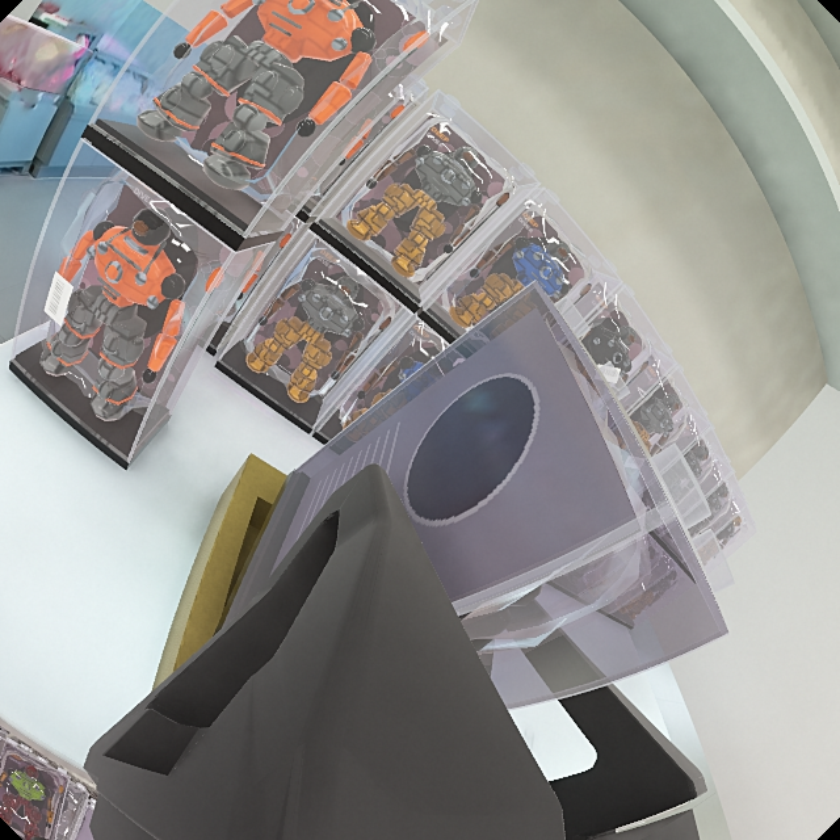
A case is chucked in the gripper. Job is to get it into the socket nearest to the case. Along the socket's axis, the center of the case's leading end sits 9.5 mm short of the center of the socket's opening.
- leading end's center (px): (301, 593)
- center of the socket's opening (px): (289, 603)
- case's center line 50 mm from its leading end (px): (403, 546)
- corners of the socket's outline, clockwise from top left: (257, 496), (347, 545), (340, 728), (203, 689)
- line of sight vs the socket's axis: 39°
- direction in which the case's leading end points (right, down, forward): [-0.73, 0.53, 0.44]
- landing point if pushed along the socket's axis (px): (288, 604)
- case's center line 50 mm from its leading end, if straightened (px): (392, 517)

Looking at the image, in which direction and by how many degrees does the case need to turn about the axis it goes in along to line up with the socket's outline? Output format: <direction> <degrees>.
counterclockwise 5

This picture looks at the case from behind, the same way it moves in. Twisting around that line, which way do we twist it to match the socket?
Counterclockwise.

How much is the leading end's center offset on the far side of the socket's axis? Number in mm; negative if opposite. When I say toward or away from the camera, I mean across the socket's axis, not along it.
-0.5

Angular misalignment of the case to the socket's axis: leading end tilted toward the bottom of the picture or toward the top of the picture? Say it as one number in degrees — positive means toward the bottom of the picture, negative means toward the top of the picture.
-9

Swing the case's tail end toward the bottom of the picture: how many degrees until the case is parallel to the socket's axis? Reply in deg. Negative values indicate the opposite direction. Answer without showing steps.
-9

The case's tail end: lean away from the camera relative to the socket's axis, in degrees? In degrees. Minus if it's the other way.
-5

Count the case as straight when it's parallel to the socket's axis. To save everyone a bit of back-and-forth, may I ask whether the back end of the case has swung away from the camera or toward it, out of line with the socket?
Toward
